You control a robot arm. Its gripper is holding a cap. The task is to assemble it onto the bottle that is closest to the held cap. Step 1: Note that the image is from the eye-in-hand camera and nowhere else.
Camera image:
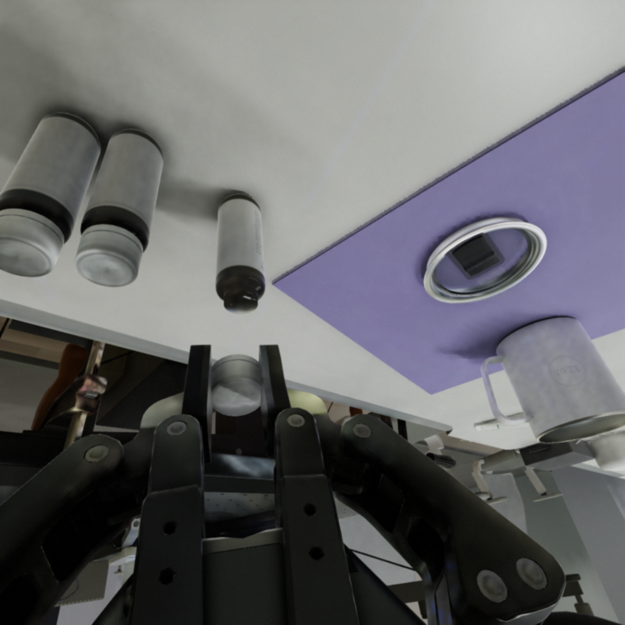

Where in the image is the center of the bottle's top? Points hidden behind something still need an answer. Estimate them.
x=240, y=304
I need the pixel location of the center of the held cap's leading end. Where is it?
x=236, y=373
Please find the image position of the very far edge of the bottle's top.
x=240, y=314
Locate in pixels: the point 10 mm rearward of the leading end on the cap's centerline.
x=237, y=391
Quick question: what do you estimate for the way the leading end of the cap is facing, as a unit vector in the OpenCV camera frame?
[-0.18, -0.56, 0.81]
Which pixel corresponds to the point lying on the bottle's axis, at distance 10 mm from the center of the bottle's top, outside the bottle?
x=241, y=321
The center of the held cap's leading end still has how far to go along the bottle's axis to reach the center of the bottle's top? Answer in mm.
38.1 mm
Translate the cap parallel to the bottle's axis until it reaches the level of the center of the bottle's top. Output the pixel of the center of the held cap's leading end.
x=236, y=299
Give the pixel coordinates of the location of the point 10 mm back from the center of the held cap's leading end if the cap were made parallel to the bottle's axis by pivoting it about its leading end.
x=236, y=396
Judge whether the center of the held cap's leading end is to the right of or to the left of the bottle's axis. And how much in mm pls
left, 2.1 mm
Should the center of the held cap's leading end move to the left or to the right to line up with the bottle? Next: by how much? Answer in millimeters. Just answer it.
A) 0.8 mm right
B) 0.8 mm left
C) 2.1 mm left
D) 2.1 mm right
D
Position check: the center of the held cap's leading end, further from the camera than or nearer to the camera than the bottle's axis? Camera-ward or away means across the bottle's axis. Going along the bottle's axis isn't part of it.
nearer
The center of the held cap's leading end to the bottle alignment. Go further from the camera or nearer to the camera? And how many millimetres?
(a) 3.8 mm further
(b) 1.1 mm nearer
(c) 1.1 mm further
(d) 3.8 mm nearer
a
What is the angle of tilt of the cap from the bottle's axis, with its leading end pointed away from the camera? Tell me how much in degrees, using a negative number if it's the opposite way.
21
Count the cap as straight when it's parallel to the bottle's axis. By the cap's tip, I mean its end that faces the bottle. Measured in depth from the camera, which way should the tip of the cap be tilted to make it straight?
Toward the camera
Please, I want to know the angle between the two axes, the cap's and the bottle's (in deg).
21°
